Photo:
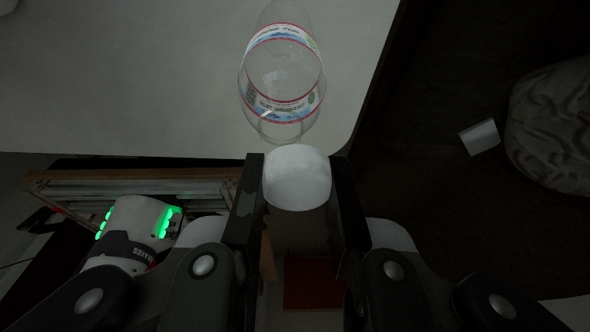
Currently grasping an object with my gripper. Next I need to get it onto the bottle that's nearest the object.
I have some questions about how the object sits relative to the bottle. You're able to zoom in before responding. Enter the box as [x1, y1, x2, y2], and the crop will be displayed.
[170, 30, 350, 210]
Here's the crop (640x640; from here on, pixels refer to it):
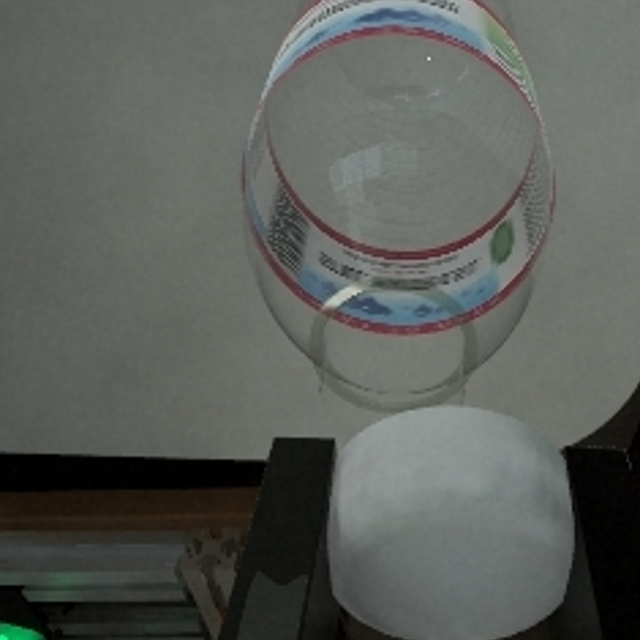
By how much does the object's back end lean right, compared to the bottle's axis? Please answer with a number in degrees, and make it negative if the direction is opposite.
-2
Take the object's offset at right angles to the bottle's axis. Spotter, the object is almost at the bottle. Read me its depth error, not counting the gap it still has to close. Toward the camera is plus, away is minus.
+11.4 mm
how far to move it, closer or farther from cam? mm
farther, 11.4 mm
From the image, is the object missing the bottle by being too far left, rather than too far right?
No
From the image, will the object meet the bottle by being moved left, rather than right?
Yes
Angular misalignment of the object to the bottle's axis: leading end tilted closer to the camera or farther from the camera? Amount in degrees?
farther, 3°
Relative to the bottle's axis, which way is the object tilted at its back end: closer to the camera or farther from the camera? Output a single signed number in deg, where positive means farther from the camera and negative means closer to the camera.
-3
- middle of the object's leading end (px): (450, 497)
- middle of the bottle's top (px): (392, 395)
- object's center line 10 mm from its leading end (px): (449, 566)
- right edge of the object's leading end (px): (571, 501)
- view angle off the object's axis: 47°
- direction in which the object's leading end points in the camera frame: [0.01, -0.72, 0.69]
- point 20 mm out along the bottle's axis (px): (388, 494)
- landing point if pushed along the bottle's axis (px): (444, 336)
